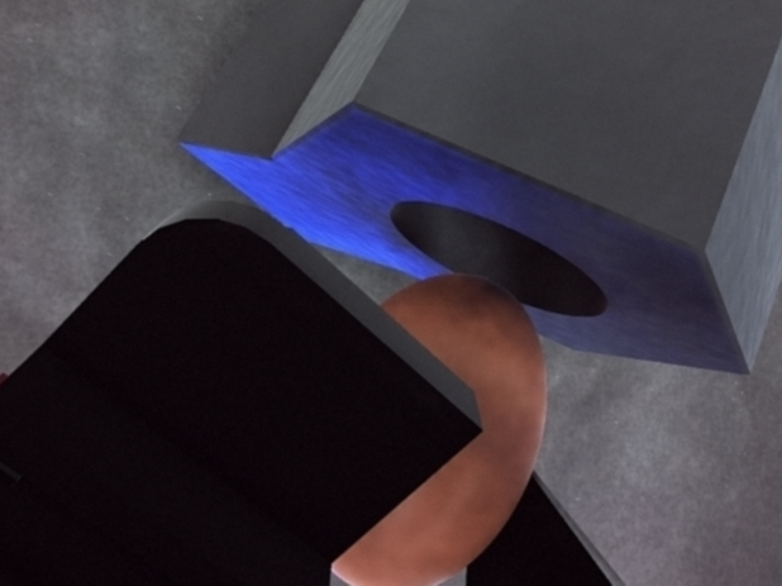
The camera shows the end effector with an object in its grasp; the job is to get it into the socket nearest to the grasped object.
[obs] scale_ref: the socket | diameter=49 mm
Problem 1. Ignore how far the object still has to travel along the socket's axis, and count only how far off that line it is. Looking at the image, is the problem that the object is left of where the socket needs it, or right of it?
It's right of it.
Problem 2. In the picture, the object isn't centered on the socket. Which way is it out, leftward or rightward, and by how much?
Rightward, 1 mm
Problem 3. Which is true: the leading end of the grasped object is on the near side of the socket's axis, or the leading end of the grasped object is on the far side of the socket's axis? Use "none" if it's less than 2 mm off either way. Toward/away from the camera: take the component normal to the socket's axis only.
none
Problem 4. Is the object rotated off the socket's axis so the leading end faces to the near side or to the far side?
Far side
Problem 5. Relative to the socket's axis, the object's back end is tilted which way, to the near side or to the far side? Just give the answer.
Near side
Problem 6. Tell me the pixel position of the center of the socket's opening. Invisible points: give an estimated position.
[494, 262]
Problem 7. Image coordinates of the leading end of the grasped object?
[489, 283]
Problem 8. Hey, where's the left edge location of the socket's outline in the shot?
[389, 214]
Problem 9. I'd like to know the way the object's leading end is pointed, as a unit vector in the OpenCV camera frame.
[0.43, -0.83, 0.35]
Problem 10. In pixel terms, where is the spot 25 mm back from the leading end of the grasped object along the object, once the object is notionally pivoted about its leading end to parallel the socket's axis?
[438, 395]
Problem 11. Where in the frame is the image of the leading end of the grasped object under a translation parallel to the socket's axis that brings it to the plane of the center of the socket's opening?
[498, 264]
